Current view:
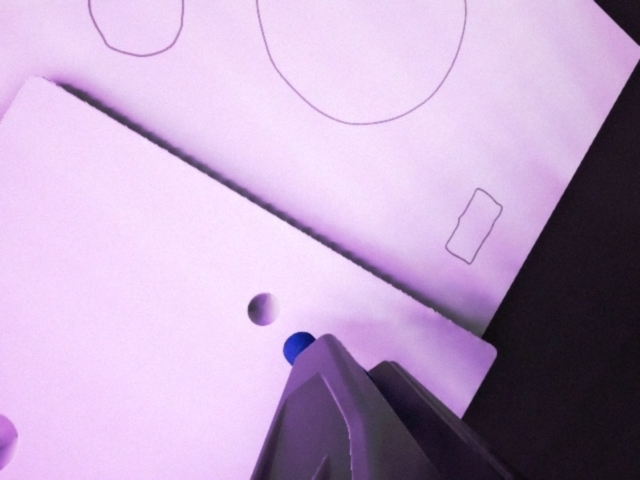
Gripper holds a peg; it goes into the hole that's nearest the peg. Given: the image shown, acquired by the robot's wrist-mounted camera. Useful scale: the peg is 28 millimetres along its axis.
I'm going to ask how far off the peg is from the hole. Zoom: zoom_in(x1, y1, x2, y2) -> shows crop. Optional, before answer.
zoom_in(240, 270, 350, 380)
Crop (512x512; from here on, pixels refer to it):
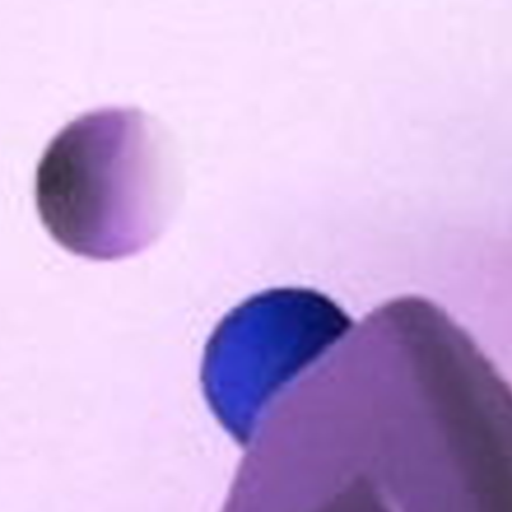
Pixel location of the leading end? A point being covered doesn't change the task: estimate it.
(275, 361)
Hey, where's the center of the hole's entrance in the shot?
(114, 183)
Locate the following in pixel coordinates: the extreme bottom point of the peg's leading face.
(276, 439)
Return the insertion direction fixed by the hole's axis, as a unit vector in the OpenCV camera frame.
[-0.34, -0.17, 0.92]
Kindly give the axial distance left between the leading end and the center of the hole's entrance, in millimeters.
26.3 mm
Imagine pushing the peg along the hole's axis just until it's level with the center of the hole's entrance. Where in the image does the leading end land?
(131, 210)
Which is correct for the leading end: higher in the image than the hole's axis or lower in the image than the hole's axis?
lower
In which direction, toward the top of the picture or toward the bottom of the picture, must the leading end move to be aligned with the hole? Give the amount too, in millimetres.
up, 1.7 mm
